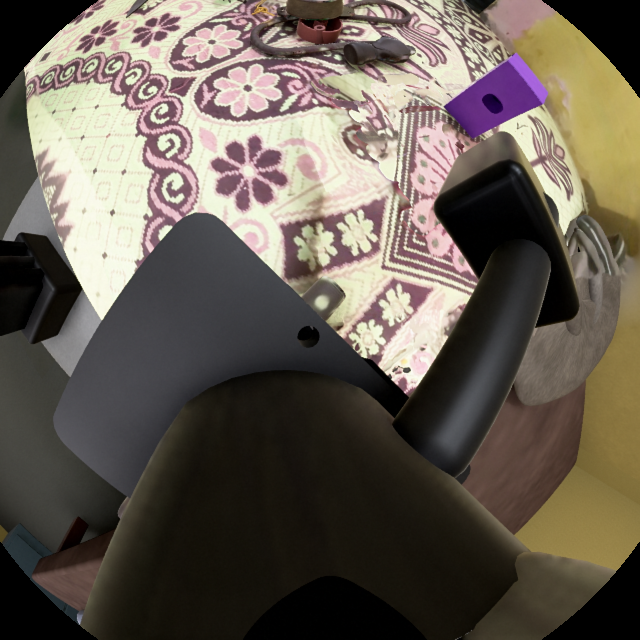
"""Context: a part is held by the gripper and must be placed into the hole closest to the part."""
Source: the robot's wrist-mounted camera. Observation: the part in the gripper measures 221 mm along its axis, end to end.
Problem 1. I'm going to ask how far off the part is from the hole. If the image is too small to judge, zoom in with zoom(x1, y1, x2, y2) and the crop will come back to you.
zoom(240, 0, 620, 380)
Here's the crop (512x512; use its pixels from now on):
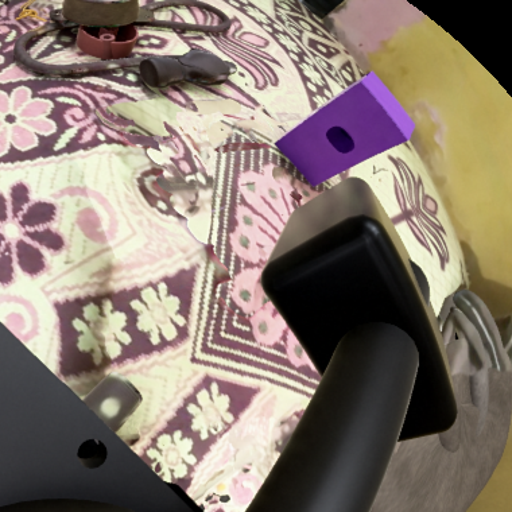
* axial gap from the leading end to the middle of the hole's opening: 222.0 mm
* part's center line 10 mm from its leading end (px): (112, 401)
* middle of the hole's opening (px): (340, 139)
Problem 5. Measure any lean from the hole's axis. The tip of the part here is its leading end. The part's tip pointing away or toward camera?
away
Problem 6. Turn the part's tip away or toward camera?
toward
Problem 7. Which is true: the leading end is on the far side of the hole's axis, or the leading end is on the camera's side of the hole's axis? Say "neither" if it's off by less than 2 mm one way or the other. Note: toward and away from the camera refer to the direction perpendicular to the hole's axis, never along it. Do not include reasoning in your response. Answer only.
far side
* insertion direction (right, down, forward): [0.63, -0.78, 0.02]
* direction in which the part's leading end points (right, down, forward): [0.66, -0.73, 0.16]
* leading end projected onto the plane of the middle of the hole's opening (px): (325, 147)
